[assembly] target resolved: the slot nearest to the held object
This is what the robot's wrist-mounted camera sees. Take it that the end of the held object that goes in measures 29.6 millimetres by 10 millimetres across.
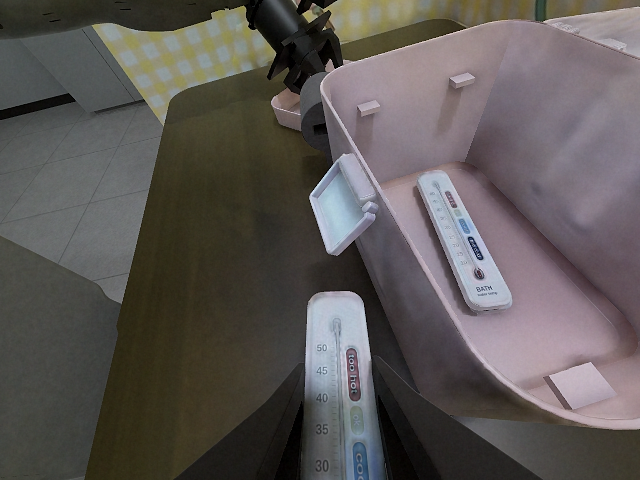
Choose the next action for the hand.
Tilt the held object's tail end 3° right and 11° away from the camera, pivoting on its leading end. Twist it 7° counterclockwise, as seen from its tail end. Move the held object 12 mm right. Then guide it straight in.
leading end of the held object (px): (335, 295)
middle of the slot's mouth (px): (329, 127)
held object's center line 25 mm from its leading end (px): (337, 339)
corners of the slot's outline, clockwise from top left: (311, 125), (344, 118), (346, 130), (313, 136)
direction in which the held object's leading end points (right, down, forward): [0.00, -0.70, 0.71]
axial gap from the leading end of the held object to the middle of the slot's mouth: 163 mm
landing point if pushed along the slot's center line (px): (316, 129)
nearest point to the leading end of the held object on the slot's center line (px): (355, 293)
